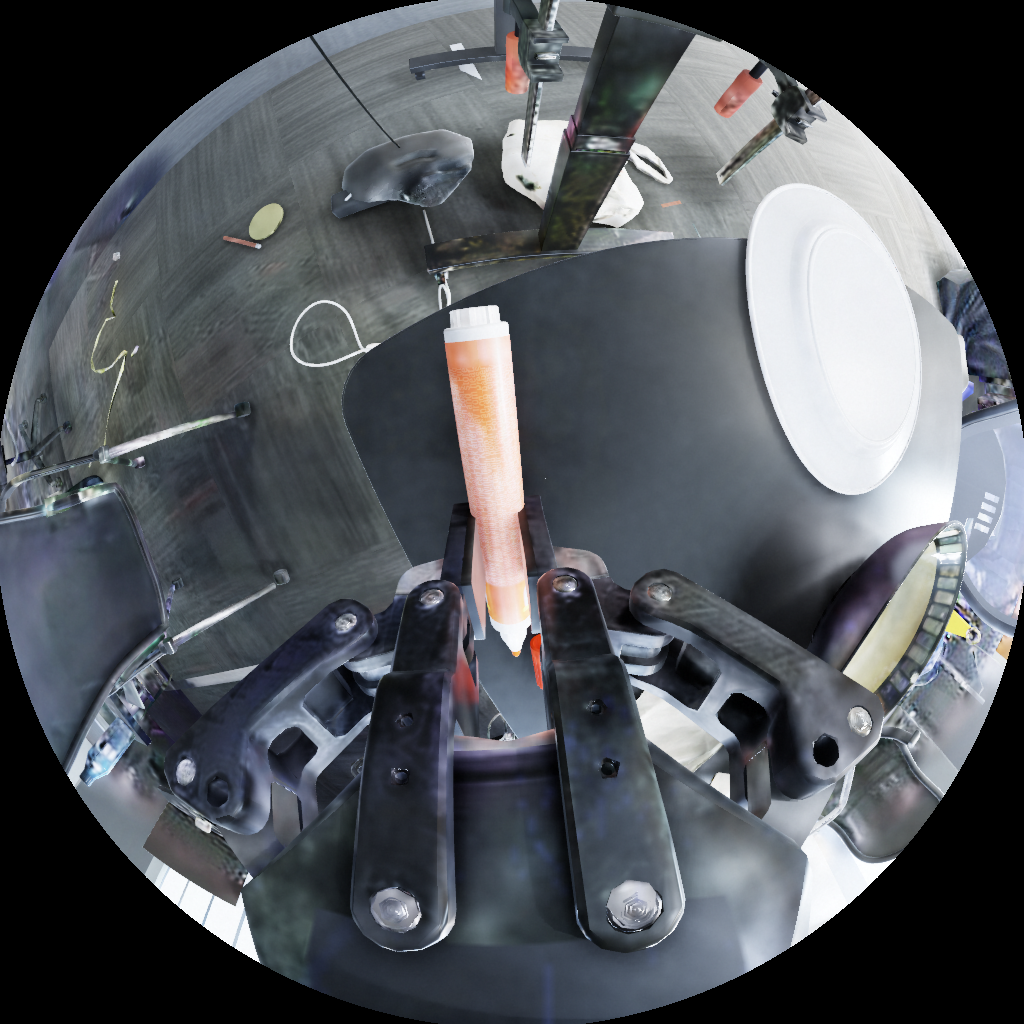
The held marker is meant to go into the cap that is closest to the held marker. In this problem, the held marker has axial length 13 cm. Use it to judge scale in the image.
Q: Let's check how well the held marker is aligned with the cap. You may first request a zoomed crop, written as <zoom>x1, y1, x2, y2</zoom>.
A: <zoom>460, 590, 590, 720</zoom>
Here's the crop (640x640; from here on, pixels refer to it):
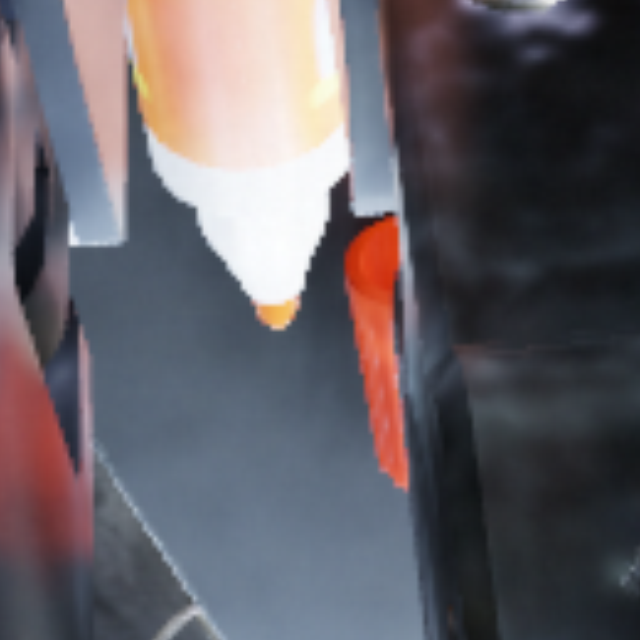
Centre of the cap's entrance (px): (420, 256)
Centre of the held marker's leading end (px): (279, 325)
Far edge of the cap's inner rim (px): (414, 220)
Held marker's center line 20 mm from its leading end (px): (259, 181)
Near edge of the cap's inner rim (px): (426, 295)
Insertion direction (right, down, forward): [0.10, 0.95, 0.31]
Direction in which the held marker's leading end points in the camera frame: [0.09, 0.85, 0.53]
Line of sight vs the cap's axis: 51°
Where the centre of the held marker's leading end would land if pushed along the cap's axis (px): (283, 357)
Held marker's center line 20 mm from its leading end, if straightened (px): (254, 141)
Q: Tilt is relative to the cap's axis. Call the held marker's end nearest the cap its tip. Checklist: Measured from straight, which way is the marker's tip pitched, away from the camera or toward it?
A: The tip is pitched 14° away from the camera.
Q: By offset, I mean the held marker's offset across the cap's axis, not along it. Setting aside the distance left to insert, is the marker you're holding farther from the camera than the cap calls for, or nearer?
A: Nearer
